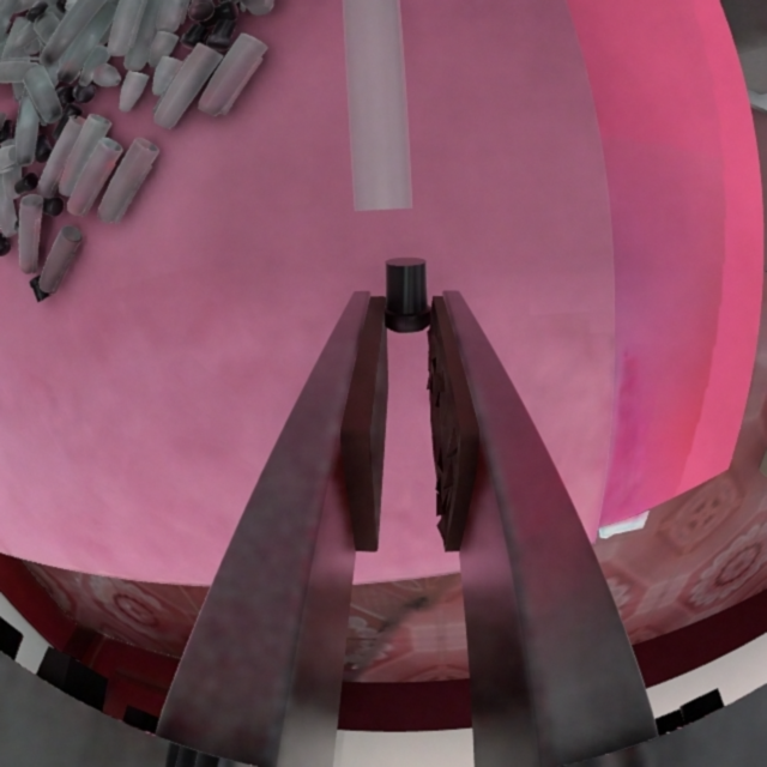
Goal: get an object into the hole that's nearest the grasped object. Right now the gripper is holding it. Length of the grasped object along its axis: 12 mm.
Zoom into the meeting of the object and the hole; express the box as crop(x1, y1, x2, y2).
crop(320, 190, 500, 370)
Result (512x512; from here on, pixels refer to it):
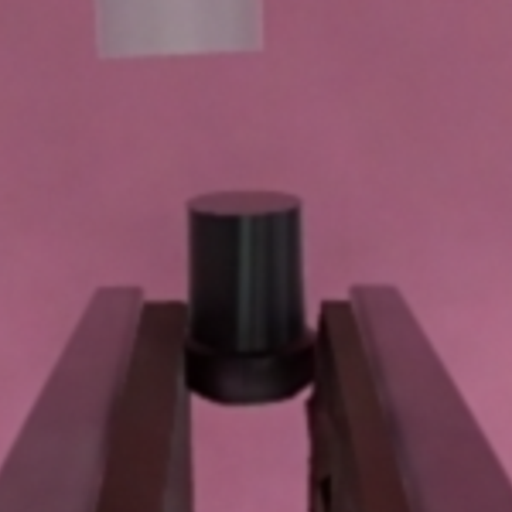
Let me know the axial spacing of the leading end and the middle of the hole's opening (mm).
9.1 mm
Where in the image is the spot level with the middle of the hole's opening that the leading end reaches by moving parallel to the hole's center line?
[237, 50]
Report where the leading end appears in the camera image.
[243, 201]
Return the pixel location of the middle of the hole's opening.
[180, 53]
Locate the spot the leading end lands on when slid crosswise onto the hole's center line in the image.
[188, 204]
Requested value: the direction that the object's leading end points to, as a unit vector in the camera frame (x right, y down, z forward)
[-0.05, -0.87, -0.50]
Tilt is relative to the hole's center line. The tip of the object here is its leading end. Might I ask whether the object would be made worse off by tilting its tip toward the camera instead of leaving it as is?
Yes
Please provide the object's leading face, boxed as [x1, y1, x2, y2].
[184, 189, 303, 214]
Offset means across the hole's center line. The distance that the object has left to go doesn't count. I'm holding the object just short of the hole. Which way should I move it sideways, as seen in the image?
Left.
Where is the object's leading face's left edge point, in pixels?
[184, 203]
